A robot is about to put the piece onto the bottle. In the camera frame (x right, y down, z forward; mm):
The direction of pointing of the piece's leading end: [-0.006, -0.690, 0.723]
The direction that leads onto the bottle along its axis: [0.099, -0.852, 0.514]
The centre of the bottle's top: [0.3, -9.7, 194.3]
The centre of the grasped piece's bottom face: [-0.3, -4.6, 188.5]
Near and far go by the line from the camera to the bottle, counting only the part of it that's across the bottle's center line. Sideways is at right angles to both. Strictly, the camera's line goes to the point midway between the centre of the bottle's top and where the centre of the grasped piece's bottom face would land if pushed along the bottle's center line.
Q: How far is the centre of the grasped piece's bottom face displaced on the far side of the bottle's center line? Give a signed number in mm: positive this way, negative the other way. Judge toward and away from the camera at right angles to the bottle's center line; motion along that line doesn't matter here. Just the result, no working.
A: -2.2
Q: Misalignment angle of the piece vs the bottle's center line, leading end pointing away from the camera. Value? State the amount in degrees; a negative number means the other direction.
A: 16
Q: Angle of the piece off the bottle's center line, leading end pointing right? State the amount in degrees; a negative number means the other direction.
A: -5
